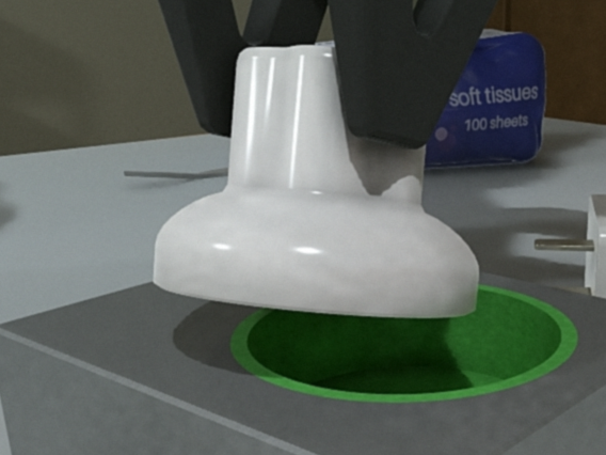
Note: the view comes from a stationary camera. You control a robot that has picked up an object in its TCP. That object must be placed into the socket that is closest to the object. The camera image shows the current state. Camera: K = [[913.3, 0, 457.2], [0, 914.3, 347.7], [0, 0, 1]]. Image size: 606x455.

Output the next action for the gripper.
Swing the object's upper end 7° left and 14° closer to the camera, pivoting on its leading end. Move the object 14 mm right and 3 mm farther from the camera. Then push it straight in.
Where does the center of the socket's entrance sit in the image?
(405, 330)
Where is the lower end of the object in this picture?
(318, 297)
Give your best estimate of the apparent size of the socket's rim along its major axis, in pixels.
315 px
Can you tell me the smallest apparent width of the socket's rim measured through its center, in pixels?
110 px
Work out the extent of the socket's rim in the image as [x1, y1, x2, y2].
[247, 284, 561, 394]
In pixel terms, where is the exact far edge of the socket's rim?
(398, 284)
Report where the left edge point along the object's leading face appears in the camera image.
(156, 282)
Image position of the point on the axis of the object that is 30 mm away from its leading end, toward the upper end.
(334, 104)
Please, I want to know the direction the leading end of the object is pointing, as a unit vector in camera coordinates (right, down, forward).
[-0.10, 0.99, 0.12]
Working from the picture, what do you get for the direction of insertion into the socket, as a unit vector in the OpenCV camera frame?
[0.00, 0.93, 0.37]
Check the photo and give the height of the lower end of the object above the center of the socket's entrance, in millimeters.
7 mm
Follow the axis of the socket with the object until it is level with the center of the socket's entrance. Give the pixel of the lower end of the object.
(320, 340)
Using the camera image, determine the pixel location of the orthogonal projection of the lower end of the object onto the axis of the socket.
(404, 288)
